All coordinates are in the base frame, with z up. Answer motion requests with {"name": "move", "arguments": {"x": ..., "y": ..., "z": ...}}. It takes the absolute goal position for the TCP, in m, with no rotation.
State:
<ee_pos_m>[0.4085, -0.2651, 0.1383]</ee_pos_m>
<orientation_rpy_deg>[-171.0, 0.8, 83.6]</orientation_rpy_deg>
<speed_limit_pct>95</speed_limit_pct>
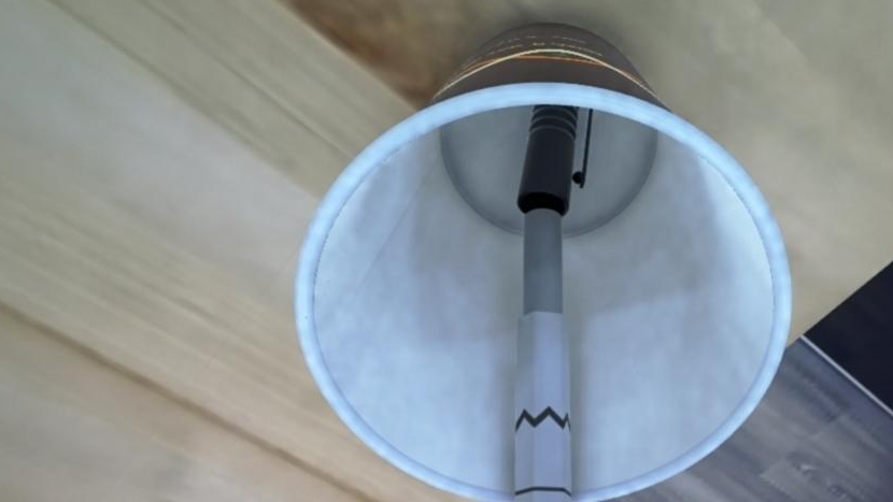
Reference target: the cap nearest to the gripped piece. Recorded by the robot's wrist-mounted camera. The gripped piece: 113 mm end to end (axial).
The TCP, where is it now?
[0.4085, -0.2651, 0.1383]
